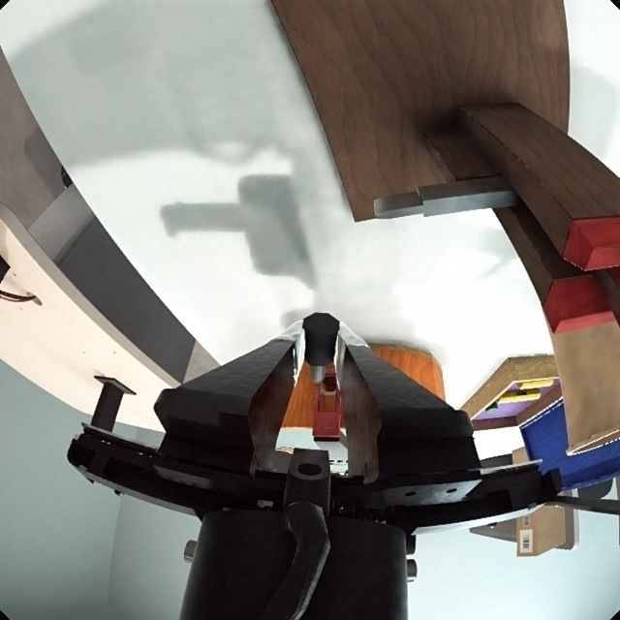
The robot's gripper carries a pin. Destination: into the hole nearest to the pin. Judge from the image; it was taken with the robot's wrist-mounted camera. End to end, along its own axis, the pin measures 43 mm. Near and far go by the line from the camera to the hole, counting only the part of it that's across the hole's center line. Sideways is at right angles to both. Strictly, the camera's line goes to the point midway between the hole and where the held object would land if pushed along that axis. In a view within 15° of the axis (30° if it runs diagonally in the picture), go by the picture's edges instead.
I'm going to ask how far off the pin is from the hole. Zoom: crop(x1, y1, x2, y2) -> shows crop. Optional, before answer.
crop(260, 340, 360, 440)
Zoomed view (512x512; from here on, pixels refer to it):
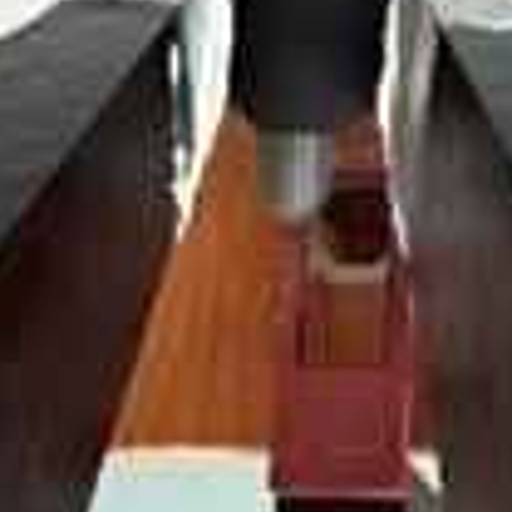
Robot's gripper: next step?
Swing the pin's rear end 19.5° to the left and 3.5° nearer to the camera, pivoting on its leading end. Shift the pin 2.2 mm to the right. Then guide it straight in.
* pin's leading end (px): [290, 204]
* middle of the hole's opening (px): [348, 269]
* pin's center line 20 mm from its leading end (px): [300, 83]
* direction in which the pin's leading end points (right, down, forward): [-0.03, 0.76, 0.64]
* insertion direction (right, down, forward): [0.25, 0.60, 0.76]
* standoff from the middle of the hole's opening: 22.9 mm
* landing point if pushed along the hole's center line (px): [334, 281]
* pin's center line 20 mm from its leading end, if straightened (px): [242, 119]
